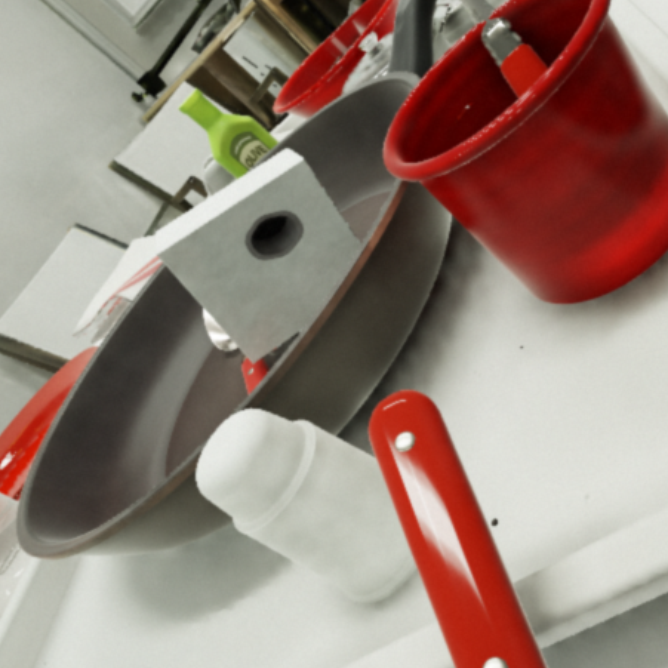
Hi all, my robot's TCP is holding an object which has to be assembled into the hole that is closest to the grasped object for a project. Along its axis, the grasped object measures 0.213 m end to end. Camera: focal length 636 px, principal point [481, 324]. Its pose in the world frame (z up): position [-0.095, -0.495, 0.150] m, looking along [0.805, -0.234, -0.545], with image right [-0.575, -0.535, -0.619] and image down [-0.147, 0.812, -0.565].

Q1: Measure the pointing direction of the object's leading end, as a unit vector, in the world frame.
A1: [0.84, -0.48, 0.26]
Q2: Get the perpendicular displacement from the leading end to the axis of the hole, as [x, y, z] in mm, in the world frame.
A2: [0.4, 1.5, -2.1]
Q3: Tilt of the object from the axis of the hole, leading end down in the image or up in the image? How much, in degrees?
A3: up, 22 deg
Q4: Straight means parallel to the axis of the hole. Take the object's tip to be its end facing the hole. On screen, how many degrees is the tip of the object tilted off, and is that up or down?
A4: 22°, up
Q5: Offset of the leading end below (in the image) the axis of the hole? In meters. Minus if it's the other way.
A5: -0.0026
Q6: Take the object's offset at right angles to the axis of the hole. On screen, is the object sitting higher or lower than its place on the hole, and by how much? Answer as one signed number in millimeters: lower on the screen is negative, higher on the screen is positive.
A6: +2.6 mm
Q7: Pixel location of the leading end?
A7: [393, 397]
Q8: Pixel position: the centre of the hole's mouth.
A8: [274, 235]
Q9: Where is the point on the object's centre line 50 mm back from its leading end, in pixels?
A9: [469, 586]
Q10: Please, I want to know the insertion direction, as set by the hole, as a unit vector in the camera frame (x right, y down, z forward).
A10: [-0.43, -0.34, 0.84]
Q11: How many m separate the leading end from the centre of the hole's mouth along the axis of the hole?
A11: Can't tell exactly at this size: roughly 0.1840 to 0.2190 m. A closer look would settle it.
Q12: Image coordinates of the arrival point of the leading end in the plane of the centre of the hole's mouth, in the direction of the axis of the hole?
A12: [273, 230]
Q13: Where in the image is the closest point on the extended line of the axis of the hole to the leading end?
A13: [395, 406]
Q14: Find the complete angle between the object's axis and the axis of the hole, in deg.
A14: 22 deg
